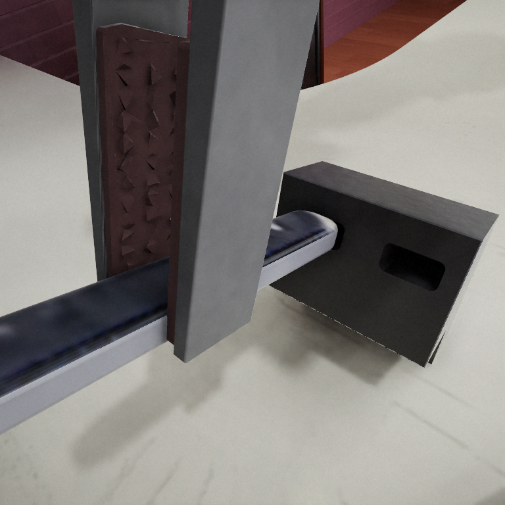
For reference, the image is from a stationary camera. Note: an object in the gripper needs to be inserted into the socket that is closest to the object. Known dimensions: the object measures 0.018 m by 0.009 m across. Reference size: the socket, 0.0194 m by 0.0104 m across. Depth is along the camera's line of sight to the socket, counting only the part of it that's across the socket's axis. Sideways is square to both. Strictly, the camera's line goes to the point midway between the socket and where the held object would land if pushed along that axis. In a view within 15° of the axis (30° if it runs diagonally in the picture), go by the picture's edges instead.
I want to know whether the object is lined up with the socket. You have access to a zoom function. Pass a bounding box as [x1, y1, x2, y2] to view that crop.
[230, 120, 400, 290]
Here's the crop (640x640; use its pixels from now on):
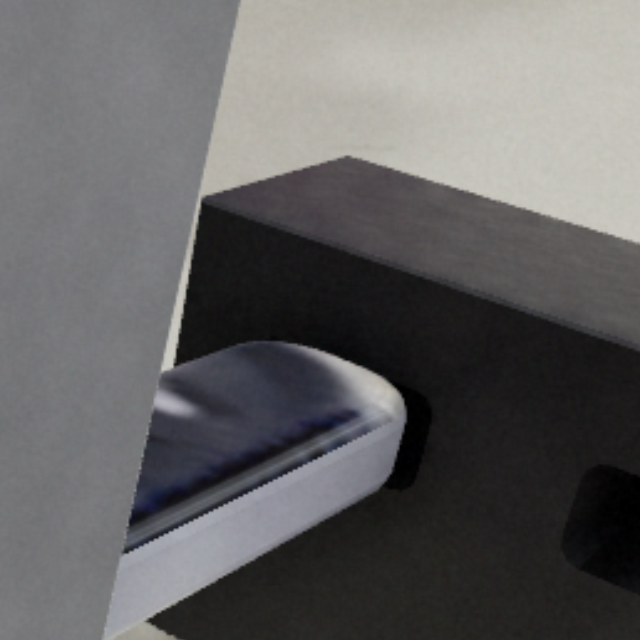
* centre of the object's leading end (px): (341,400)
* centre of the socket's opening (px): (333,412)
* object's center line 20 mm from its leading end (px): (220,454)
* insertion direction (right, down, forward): [0.62, -0.31, 0.72]
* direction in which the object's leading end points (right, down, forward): [0.63, -0.28, 0.73]
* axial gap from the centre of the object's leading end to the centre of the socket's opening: 2.6 mm
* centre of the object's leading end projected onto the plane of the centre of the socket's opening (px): (354,393)

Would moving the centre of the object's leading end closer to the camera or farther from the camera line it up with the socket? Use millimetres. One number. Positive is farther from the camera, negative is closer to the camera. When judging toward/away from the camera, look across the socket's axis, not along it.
+3.1

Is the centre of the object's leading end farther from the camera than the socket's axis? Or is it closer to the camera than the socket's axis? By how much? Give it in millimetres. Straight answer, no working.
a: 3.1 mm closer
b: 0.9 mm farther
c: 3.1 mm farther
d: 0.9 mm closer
a

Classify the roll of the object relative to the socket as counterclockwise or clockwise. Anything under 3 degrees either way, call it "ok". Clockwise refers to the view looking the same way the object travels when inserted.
ok
